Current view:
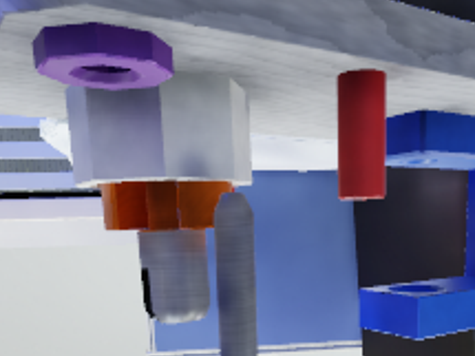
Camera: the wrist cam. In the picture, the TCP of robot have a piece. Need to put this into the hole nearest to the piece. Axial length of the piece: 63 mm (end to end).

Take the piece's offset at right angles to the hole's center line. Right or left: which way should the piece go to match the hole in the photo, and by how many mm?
Left, 18.5 mm

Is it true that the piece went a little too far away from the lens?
Yes

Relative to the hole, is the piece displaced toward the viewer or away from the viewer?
Away from the viewer
